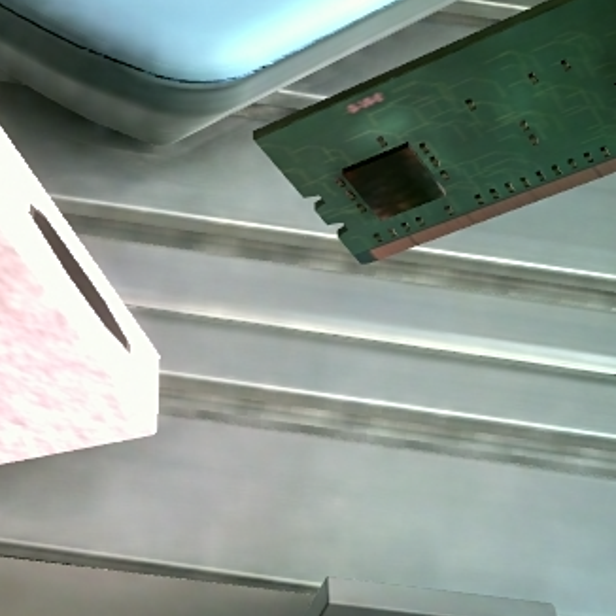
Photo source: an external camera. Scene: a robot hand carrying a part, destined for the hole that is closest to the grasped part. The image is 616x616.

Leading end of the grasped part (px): [309, 201]
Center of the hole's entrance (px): [83, 282]
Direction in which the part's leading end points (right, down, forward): [-0.79, 0.31, 0.53]
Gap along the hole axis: 33 mm
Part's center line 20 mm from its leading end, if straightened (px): [457, 164]
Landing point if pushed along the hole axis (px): [90, 257]

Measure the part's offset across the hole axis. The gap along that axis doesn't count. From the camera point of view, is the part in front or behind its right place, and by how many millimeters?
Behind, 5 mm

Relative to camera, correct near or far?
Near

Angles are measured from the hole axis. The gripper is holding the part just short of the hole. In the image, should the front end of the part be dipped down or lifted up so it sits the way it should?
up

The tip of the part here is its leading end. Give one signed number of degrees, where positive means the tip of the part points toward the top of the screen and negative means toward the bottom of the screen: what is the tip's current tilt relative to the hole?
-8

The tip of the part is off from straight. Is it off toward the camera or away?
away
